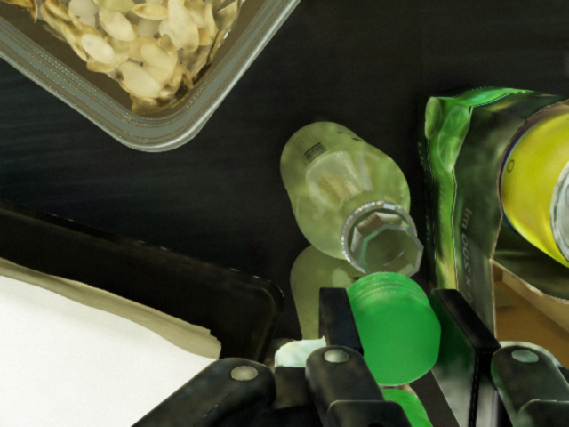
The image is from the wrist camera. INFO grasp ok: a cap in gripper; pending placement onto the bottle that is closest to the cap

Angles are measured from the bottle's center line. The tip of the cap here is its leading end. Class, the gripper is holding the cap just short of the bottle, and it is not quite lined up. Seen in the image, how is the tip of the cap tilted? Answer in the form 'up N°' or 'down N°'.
up 2.9°
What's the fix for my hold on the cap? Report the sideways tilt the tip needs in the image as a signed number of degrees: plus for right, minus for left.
-2.9°
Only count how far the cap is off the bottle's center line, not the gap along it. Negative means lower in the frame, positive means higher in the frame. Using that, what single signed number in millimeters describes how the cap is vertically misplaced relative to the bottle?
-9.8 mm
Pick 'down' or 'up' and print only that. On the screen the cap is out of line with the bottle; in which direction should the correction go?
up
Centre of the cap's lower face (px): x=381, y=312
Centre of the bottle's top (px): x=391, y=255
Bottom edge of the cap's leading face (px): x=379, y=352
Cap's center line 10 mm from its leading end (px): x=388, y=329
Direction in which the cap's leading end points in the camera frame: [-0.02, -0.30, 0.95]
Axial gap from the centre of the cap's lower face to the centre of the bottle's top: 20.5 mm
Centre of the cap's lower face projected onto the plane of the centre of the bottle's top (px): x=367, y=285
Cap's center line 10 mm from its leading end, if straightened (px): x=390, y=327
